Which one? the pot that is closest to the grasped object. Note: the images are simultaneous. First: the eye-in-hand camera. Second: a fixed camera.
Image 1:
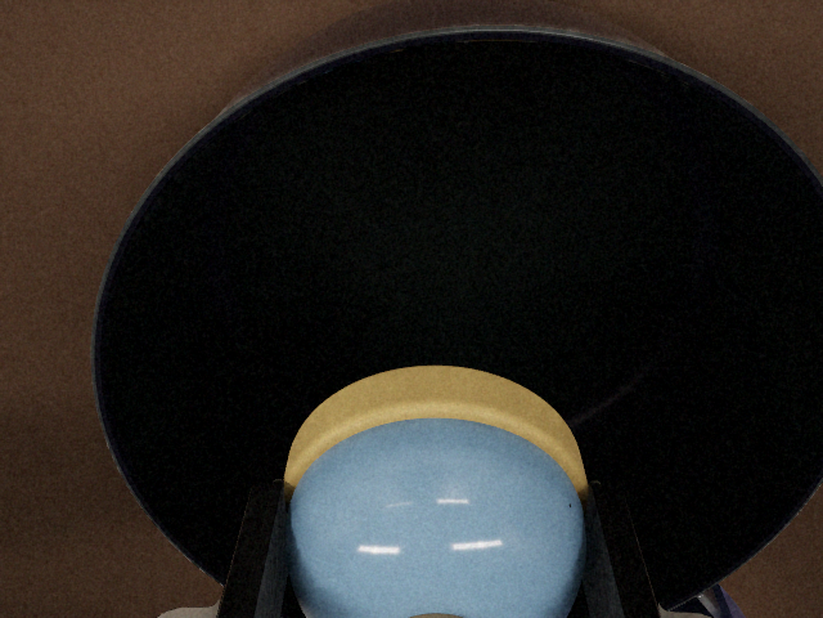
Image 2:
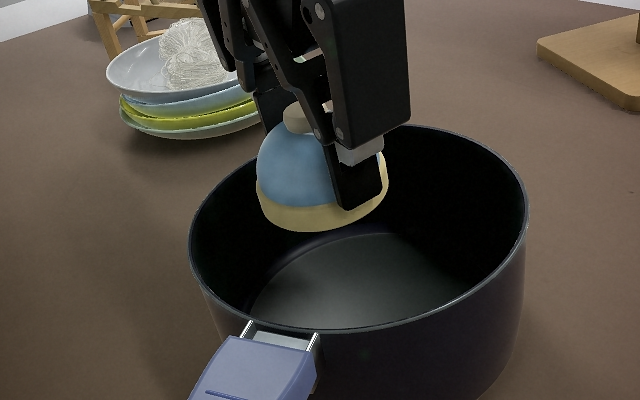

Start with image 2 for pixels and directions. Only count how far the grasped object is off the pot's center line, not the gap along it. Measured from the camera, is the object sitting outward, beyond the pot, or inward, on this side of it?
Outward
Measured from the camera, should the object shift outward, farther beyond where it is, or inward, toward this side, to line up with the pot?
Inward
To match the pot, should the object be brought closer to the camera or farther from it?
Closer
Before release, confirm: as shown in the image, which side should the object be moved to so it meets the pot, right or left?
Right
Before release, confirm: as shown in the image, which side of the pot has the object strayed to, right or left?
Left
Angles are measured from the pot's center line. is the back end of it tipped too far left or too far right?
left
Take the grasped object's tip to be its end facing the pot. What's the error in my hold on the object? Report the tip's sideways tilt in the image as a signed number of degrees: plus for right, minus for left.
2°
